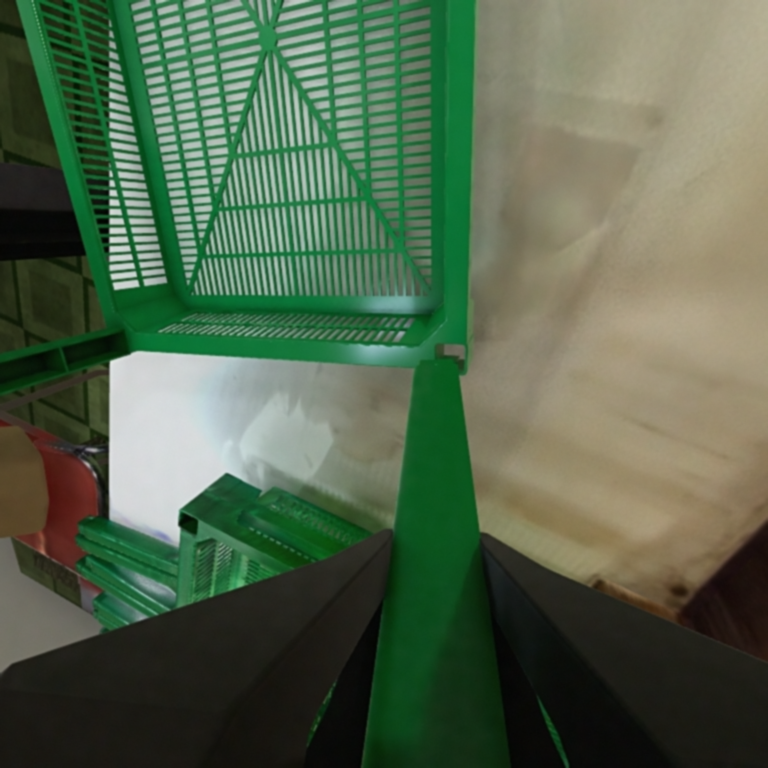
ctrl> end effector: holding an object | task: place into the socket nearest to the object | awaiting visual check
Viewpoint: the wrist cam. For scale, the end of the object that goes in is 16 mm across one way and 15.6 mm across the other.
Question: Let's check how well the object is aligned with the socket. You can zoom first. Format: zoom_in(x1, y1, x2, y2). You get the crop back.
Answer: zoom_in(380, 320, 500, 440)
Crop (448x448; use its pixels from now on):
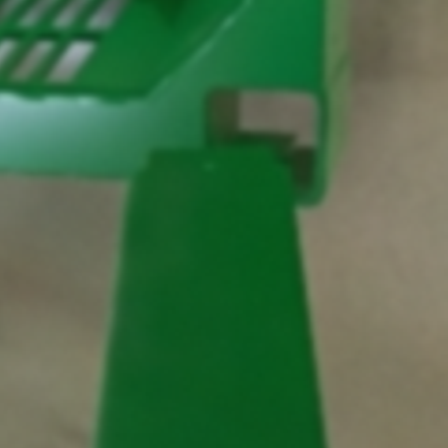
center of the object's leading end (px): [208, 204]
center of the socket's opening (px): [260, 143]
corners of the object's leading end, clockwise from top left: [144, 147], [271, 145], [271, 260], [148, 262]
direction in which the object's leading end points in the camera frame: [0.11, -0.40, 0.91]
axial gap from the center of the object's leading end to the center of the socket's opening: 35 mm
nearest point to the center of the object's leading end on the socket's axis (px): [210, 223]
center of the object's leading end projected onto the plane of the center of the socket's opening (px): [259, 127]
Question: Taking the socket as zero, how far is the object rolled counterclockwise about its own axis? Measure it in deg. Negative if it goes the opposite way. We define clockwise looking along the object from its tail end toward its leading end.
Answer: 1
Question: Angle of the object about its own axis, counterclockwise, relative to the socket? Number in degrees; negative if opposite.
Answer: 1
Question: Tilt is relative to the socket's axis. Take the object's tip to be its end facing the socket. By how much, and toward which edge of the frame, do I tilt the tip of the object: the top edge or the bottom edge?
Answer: 3° toward the bottom edge
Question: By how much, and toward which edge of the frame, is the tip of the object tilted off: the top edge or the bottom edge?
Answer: 3° toward the top edge
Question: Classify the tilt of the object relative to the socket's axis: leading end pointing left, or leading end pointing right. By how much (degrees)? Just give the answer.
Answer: 12° left
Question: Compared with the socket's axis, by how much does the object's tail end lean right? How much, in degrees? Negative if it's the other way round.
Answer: 12
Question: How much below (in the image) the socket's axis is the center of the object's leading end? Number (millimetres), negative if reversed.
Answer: -2
